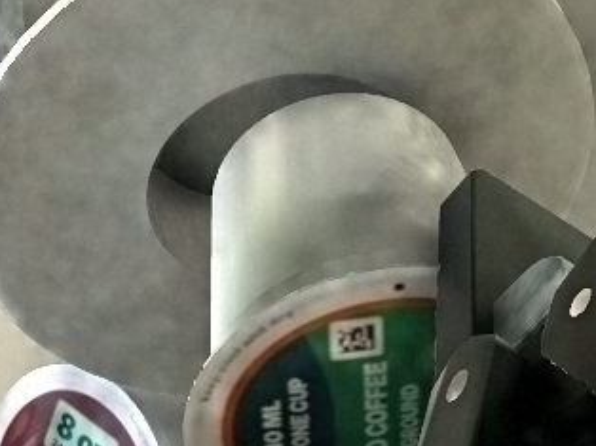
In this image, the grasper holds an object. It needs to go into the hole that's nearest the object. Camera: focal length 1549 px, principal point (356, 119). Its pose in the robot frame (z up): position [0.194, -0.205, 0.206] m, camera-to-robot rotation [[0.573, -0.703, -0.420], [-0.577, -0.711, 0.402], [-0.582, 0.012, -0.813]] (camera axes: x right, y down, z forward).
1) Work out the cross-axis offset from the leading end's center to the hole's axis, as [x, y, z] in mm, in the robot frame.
[-4.7, 2.3, 4.0]
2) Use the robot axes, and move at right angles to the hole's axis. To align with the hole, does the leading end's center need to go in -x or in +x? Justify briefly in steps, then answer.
Move right ≈ -6.6 mm, along [0.73, -0.34, -0.59]
Move away from the camera ≈ -0.2 mm, along [-0.68, -0.36, -0.64]
x: -6.6 × 0.73 + -0.2 × -0.68 = -4.7 mm
Answer: -x
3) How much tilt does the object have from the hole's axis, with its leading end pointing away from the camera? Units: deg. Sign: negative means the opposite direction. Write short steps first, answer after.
If it were straight, the object would be seen about 43° from end-on
It's seen about 42° from end-on
Its rear end leans 43 - 42 = 1° towards the camera, so its leading end points away from the camera
Answer: 1
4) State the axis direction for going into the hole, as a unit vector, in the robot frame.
[0.00, 0.87, -0.49]
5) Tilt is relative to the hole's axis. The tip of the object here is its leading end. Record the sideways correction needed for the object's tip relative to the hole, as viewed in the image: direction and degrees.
Left, 3°
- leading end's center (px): (334, 183)
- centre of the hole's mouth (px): (288, 186)
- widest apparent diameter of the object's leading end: 242 px
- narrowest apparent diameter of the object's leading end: 181 px
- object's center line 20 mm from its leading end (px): (356, 279)
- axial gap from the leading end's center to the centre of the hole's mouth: 2.0 mm
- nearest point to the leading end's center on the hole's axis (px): (291, 195)
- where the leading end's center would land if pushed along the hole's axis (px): (331, 174)
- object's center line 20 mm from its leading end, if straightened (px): (364, 280)
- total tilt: 4°
